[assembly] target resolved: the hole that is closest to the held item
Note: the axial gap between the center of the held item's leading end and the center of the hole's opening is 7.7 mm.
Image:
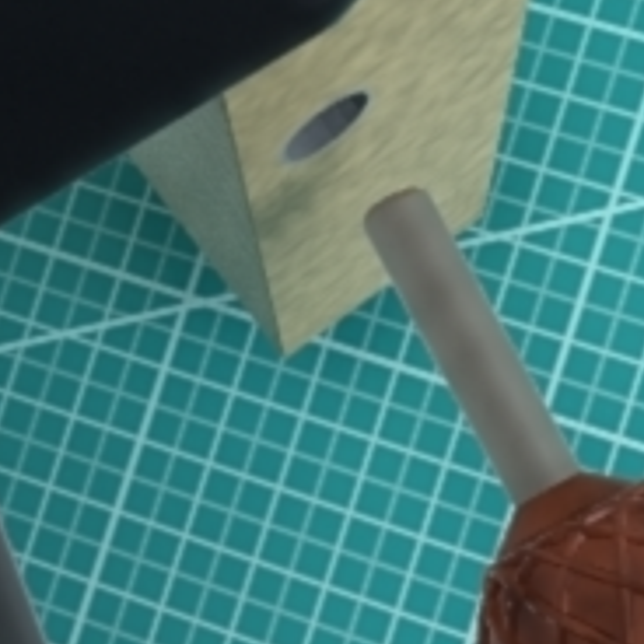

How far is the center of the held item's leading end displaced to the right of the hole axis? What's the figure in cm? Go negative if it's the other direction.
0.0
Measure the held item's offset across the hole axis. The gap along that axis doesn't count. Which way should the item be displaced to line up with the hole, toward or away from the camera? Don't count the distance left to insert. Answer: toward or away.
toward
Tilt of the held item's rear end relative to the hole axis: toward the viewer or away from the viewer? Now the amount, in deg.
1.8 deg away
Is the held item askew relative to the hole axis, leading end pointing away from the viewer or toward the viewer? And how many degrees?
1.8 deg toward
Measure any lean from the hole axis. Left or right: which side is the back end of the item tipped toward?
Left
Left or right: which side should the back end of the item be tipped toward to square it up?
Right
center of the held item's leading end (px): (390, 201)
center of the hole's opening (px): (326, 127)
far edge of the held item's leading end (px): (395, 207)
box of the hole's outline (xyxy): [283, 91, 368, 161]
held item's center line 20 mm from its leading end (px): (500, 401)
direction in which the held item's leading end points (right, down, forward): [-0.48, -0.87, 0.13]
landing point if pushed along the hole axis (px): (338, 134)
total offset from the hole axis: 0.4 cm
